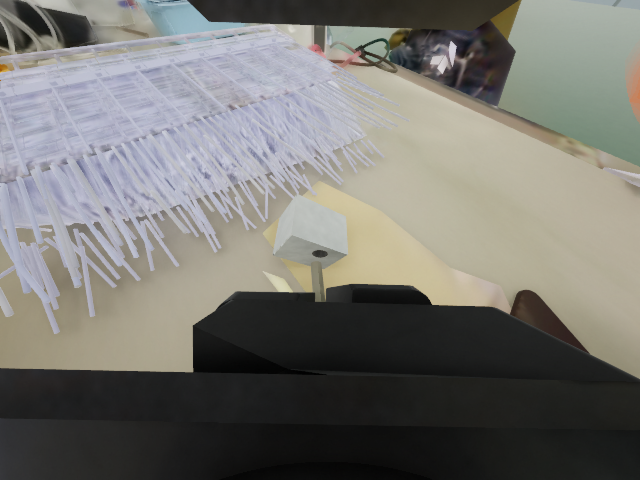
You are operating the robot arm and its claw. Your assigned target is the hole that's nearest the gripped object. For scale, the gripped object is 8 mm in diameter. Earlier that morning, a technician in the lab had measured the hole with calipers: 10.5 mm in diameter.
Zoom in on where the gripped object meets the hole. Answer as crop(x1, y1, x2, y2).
crop(270, 210, 370, 310)
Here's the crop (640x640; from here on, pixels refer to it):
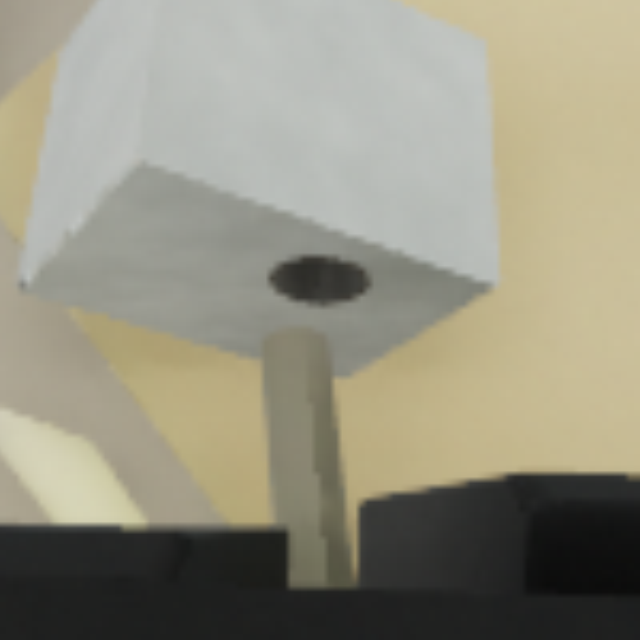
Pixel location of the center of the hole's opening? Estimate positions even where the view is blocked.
x=319, y=281
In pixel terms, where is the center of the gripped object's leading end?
x=294, y=341
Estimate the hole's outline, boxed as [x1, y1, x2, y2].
[275, 259, 362, 301]
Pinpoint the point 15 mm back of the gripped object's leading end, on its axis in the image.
x=305, y=467
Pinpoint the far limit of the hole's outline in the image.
x=318, y=301
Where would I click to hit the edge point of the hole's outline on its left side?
x=275, y=279
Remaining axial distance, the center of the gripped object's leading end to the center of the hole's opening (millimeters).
9.6 mm
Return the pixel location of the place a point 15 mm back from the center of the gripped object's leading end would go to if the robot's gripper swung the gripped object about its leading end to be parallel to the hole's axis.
x=288, y=467
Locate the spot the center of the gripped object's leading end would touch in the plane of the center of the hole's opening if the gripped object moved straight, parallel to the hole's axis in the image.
x=297, y=268
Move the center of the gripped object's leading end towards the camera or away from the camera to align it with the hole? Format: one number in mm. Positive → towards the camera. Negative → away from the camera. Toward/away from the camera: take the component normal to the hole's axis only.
-2.9
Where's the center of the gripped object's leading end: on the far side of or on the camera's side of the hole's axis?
camera's side
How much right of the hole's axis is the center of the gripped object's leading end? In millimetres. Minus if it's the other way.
-2.6
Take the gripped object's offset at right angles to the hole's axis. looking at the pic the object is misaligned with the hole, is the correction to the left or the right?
to the right
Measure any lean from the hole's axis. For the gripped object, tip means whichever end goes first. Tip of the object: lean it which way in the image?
Right
